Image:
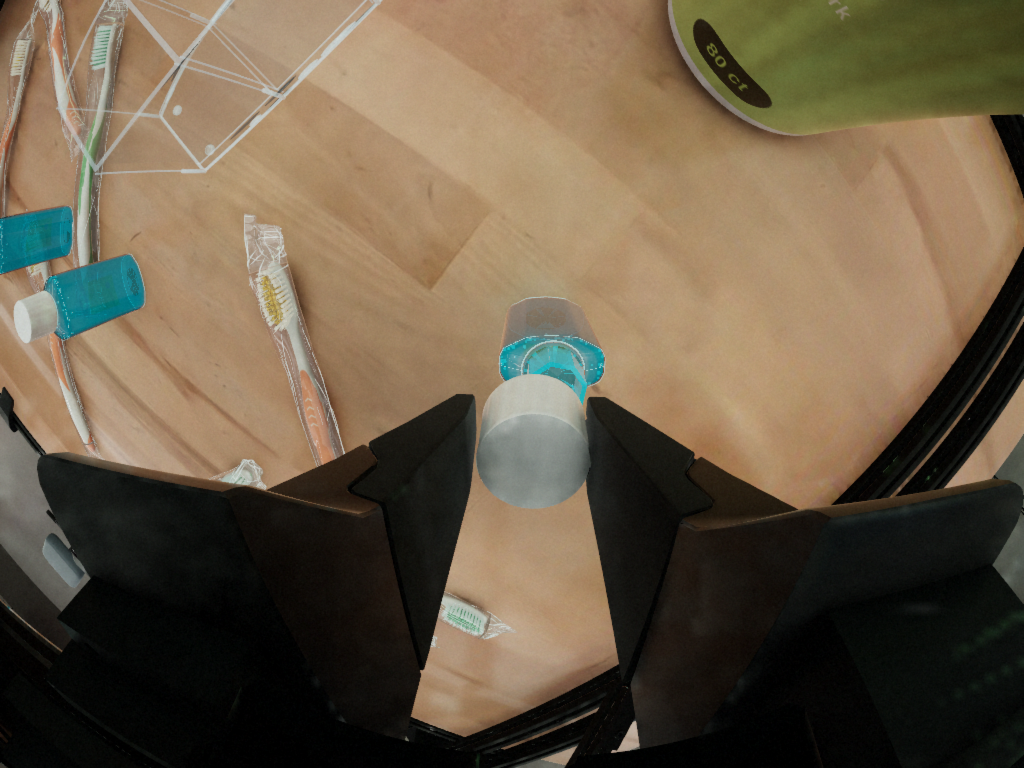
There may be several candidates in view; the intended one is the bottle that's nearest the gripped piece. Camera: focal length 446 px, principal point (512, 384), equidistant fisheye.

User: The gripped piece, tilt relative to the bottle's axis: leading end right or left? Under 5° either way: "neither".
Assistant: neither

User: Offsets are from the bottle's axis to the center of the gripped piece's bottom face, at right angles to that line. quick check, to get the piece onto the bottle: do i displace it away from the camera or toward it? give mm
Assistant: away from the camera, 5.0 mm

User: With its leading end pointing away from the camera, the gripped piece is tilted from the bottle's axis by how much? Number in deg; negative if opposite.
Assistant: 0

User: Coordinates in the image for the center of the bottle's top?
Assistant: (556, 391)

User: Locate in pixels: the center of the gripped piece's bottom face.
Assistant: (533, 420)

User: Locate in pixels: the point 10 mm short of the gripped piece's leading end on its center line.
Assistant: (533, 443)

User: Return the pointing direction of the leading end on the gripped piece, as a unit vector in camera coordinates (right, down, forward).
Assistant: [0.04, -0.38, 0.92]

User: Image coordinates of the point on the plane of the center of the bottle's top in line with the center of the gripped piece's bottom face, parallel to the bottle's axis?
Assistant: (532, 376)

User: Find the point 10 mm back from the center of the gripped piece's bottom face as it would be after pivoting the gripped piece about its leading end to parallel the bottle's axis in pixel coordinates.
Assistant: (533, 443)
